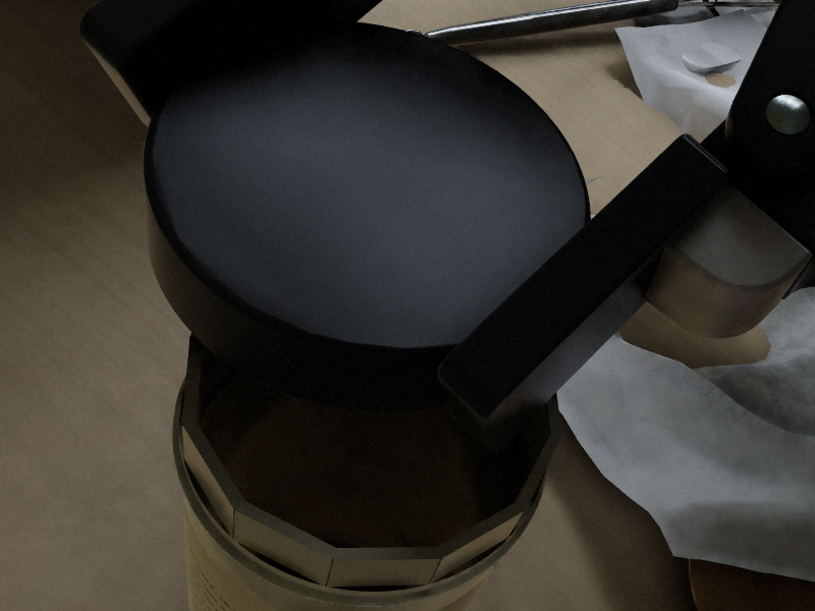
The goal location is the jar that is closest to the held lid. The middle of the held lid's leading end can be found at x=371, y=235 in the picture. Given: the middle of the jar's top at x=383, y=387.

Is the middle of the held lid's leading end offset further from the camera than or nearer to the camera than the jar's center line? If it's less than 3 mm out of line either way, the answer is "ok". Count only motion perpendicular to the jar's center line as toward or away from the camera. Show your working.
Lower end at x=371, y=235, jar at x=383, y=387
Gap along the axis ≈ 4.8 mm
Pushed straight on, it lands at x=366, y=258
Its miss has a component of 121.1 px further from the camera
Scale that way ≈ 6.66 px/mm
Offset = 121.1 / 6.66 = 18.2 mm
So: Further
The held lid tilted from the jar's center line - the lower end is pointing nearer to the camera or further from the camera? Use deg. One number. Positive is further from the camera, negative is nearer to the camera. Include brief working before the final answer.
If it were straight, the held lid would be seen about 40° from end-on
It's seen about 40° from end-on
Its rear end leans 40 - 40 = 0°
So: 0
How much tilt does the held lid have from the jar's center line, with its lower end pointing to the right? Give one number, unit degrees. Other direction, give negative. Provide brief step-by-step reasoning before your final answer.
Lower end at x=371, y=235
10 mm back along its center line: x=382, y=180
If it were straight, that would be at x=382, y=180
The difference has a component of 0.1 px to the left
At about 9.01 px/mm, that's 0.1 / 9.01 = 0.0 mm
Its rear end leans asin(0.0 / 10) = 0° that way
So: 0
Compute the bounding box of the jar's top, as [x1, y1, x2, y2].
[183, 241, 558, 560]
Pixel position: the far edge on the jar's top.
x=414, y=246
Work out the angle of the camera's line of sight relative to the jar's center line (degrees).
32
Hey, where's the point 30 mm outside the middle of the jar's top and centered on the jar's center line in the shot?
x=427, y=224
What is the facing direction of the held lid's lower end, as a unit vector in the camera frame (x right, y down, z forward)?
[-0.32, 0.51, 0.80]
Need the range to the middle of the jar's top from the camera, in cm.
11.9 cm
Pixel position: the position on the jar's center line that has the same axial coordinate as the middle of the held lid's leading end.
x=389, y=366
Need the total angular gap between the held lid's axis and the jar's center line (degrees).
0
